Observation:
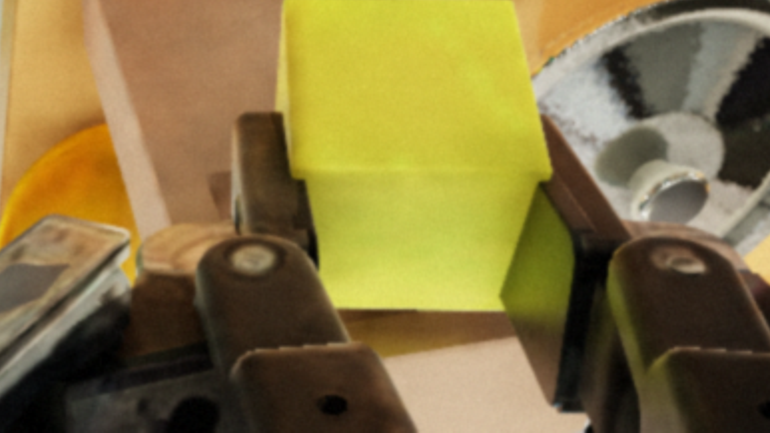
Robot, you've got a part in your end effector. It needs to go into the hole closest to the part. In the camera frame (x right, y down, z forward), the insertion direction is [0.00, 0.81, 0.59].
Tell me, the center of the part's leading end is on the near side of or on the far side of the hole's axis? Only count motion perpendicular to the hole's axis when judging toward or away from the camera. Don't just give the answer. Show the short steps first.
Leading end at (382, 221), hole at (345, 232)
Gap along the axis ≈ 7.8 mm
Pushed straight in, it lands at (376, 262)
Its miss has a component of 24.3 px to the near side
Scale that way ≈ 4.78 px/mm
Offset = 24.3 / 4.78 = 5.1 mm
Answer: Near side

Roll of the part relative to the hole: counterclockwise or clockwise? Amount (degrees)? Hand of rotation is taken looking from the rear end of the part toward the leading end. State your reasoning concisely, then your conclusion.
Across its leading end, its midline runs from (275, 219) to (490, 223)
Matched to the hole, that would run from (279, 241) to (483, 202)
So it's rolled about 14° clockwise
Answer: 14° clockwise

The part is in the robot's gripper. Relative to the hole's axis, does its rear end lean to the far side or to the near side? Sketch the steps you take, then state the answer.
Leading end at (382, 221)
20 mm back along its center line: (400, 128)
If it were straight, that would be at (399, 107)
The difference has a component of 17.8 px to the near side
At about 4.74 px/mm, that's 17.8 / 4.74 = 3.8 mm
Its rear end leans asin(3.8 / 20) = 11° that way, so its leading end points to the far side
Answer: Near side

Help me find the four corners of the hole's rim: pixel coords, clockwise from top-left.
(203, 174), (413, 145), (503, 298), (263, 336)

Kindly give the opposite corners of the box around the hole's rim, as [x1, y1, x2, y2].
[203, 145, 503, 336]

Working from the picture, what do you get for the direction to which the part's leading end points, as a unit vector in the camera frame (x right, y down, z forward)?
[0.03, 0.68, 0.73]
